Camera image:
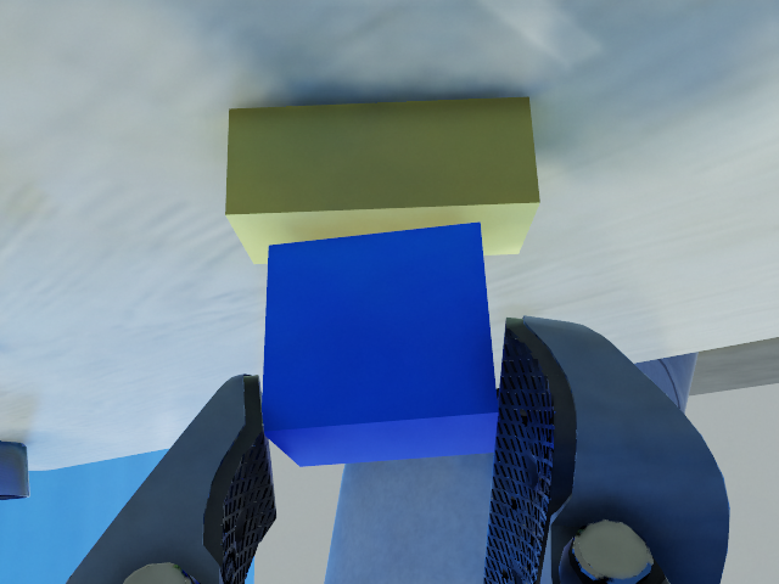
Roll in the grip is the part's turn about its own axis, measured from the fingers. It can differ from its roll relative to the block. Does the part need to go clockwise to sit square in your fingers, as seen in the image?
Yes
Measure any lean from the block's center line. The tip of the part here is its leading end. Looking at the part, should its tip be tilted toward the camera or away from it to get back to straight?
toward
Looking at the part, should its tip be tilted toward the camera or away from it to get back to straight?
toward
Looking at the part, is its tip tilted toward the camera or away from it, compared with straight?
away
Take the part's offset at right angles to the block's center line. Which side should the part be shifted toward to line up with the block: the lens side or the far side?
the lens side
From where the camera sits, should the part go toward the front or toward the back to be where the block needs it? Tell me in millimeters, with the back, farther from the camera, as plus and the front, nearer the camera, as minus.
-2.6 mm
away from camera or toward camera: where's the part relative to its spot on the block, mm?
away from camera, 2.6 mm
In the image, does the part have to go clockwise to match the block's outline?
Yes.
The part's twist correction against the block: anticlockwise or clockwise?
The twist correction is clockwise.
